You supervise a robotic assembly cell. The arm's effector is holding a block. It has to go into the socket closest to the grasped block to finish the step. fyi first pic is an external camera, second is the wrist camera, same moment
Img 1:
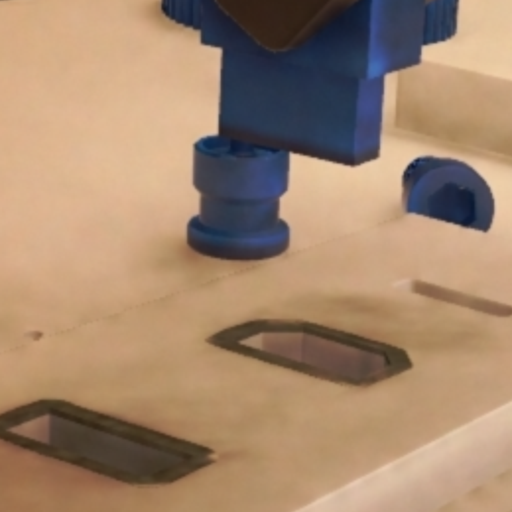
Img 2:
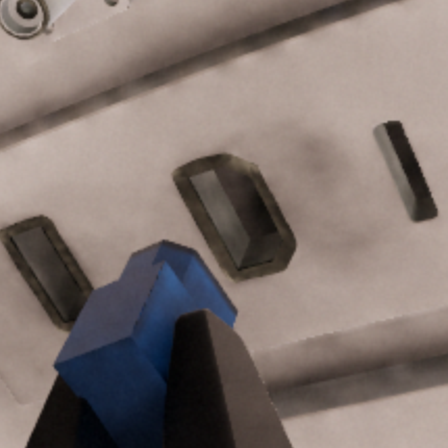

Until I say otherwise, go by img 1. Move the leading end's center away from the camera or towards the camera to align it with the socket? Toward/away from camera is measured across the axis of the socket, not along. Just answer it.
towards

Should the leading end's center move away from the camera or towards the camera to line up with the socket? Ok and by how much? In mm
towards, 1.5 mm

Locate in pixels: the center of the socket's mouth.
(317, 348)

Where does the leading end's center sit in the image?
(306, 144)

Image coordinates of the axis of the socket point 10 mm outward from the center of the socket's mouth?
(321, 266)

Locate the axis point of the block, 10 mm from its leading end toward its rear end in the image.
(311, 56)

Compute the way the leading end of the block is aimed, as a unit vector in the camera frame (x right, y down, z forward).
[-0.12, 0.93, 0.34]

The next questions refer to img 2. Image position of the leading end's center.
(191, 291)

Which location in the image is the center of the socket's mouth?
(239, 217)

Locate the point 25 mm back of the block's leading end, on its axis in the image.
(140, 411)

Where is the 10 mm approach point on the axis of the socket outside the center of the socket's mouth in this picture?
(225, 252)

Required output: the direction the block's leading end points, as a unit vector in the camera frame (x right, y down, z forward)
[0.23, -0.60, 0.76]

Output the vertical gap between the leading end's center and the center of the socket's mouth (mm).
23.9 mm

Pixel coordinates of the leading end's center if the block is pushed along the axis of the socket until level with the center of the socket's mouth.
(230, 203)

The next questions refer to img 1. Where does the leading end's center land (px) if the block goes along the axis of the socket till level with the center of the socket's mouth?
(297, 343)
